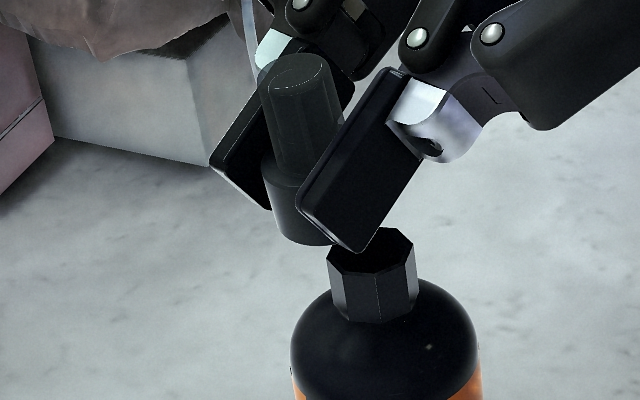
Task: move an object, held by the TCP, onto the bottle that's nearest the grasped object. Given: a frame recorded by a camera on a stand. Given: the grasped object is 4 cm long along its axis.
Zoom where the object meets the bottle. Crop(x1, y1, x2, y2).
crop(170, 0, 560, 390)
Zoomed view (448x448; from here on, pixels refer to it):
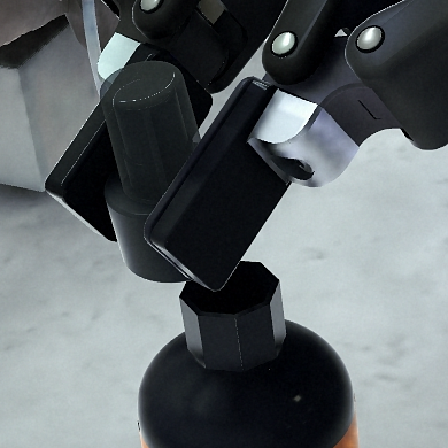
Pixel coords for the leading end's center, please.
(183, 244)
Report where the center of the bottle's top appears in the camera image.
(229, 287)
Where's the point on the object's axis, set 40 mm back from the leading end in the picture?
(140, 82)
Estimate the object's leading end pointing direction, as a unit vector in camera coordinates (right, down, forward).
[0.21, 0.78, 0.58]
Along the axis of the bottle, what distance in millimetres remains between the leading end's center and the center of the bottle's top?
8 mm
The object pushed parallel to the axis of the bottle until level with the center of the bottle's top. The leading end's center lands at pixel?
(189, 277)
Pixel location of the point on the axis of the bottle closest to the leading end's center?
(224, 254)
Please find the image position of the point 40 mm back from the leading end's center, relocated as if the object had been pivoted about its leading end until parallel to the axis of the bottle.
(156, 75)
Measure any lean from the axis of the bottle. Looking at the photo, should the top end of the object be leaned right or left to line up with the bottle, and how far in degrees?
Right, 4.7°
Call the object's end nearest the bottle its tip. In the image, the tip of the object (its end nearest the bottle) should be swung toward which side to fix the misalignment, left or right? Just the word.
left
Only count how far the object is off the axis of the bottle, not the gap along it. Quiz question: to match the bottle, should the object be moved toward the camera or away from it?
Toward it
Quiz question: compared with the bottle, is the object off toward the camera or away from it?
Away from it
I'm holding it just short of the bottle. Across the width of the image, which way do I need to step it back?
To the right.
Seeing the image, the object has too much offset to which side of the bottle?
The left
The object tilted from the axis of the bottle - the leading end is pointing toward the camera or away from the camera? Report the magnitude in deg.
Away, 1.8°
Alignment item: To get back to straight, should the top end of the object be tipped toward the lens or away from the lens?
The top end should be tipped 1.8° away from the lens.
